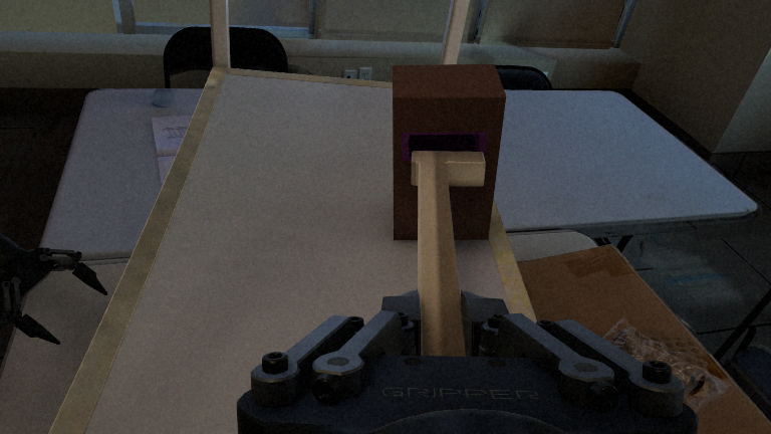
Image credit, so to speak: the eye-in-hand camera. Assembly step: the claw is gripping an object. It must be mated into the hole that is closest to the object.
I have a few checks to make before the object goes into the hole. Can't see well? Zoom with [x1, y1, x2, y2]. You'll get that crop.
[290, 100, 620, 430]
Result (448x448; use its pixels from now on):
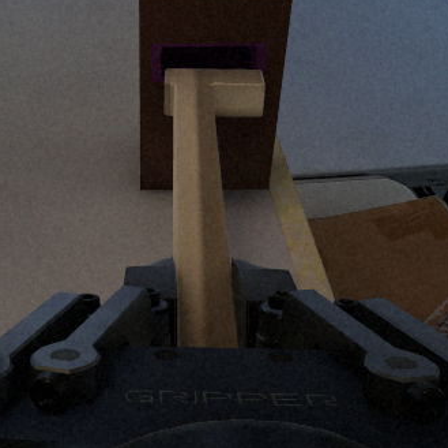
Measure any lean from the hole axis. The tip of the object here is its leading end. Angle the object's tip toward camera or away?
toward
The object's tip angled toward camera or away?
away
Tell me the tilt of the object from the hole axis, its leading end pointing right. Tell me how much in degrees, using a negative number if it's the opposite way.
1
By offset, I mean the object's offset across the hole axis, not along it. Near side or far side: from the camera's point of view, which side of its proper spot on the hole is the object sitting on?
Far side
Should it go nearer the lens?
Yes
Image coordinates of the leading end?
(212, 84)
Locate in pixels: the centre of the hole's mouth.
(208, 62)
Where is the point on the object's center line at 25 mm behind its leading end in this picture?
(215, 110)
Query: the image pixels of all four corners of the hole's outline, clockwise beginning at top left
(161, 47), (257, 46), (254, 78), (160, 78)
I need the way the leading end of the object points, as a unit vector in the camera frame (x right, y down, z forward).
[0.05, -0.51, 0.86]
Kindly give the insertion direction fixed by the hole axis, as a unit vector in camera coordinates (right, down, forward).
[0.01, -0.61, 0.79]
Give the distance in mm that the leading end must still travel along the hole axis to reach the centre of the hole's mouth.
13 mm
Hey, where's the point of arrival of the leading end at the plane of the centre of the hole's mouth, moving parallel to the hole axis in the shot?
(210, 69)
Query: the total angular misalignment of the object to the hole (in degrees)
8°
